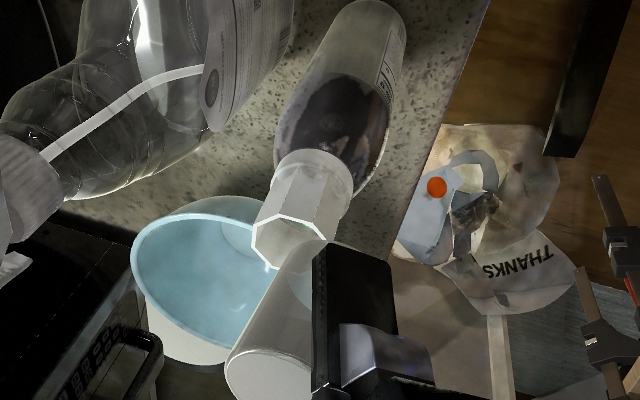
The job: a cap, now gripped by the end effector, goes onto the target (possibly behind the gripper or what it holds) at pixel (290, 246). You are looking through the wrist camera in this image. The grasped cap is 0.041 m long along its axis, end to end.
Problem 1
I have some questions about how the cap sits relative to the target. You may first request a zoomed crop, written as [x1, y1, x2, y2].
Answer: [180, 70, 510, 400]
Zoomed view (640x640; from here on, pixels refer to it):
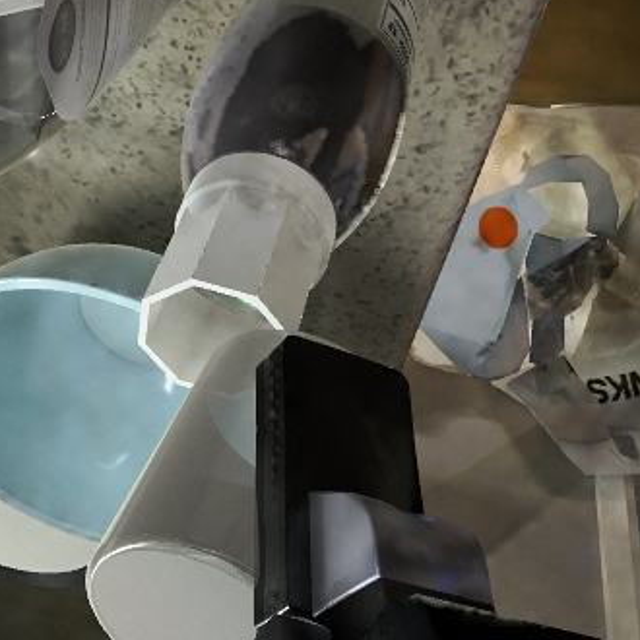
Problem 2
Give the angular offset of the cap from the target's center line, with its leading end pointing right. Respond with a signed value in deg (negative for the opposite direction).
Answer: +9
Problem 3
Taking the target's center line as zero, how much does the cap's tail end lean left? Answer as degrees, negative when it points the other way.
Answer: +9
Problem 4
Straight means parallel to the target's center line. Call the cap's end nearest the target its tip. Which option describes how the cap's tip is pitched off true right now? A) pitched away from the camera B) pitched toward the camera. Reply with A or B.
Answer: A
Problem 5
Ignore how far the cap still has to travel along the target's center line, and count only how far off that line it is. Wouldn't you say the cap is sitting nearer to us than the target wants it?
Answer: Yes
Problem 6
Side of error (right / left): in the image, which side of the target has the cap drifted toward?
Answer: Right
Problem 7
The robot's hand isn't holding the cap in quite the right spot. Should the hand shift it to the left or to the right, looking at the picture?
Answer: It should shift it to the left.
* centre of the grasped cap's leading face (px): (301, 417)
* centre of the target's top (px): (214, 342)
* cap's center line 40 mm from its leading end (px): (201, 629)
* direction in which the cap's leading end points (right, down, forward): [0.34, -0.53, 0.78]
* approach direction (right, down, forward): [0.21, -0.62, 0.75]
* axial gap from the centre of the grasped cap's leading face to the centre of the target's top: 15.1 mm
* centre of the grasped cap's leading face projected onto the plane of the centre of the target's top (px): (317, 352)
